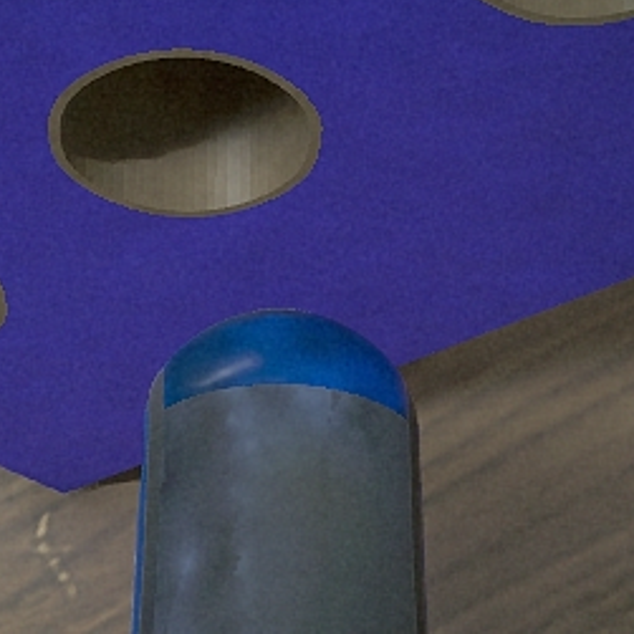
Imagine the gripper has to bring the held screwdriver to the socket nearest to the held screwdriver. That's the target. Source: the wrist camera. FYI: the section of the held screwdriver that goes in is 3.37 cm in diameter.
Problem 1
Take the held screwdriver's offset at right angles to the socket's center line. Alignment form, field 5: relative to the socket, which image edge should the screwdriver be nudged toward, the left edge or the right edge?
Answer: Left edge
